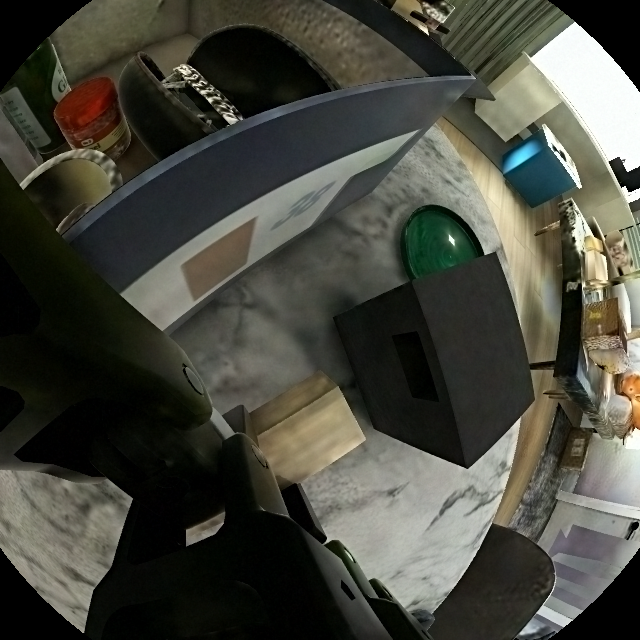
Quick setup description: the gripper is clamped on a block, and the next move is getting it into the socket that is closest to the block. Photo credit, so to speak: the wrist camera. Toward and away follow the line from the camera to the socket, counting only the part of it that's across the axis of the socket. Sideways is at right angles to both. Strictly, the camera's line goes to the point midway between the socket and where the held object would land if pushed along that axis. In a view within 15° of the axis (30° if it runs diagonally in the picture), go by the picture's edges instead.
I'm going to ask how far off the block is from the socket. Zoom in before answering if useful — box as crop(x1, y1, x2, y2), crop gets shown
crop(240, 190, 550, 500)
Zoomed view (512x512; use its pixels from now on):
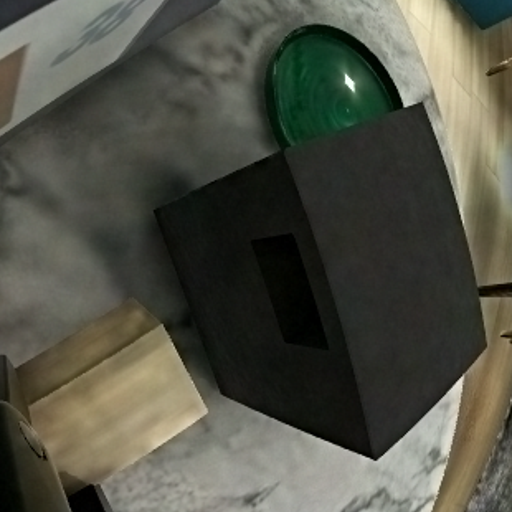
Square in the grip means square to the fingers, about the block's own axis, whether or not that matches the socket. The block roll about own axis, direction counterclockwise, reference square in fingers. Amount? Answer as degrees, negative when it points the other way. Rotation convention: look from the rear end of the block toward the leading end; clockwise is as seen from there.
-11
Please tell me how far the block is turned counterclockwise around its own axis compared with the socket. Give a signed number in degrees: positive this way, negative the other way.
-18
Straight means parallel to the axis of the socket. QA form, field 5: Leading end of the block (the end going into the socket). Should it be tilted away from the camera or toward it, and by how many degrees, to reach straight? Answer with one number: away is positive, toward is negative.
8°
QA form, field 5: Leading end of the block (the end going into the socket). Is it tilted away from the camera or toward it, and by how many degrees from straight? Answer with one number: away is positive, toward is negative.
-8°
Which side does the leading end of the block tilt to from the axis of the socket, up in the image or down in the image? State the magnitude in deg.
up, 8°
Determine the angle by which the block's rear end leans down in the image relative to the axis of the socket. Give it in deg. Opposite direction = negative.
8
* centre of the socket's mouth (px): (289, 293)
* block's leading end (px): (171, 355)
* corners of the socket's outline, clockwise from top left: (250, 240), (292, 233), (329, 350), (284, 342)
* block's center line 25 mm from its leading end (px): (65, 422)
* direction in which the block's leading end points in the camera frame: [0.84, -0.49, 0.24]
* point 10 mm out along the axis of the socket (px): (256, 311)
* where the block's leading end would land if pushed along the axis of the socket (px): (292, 292)
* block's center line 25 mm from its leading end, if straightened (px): (56, 406)
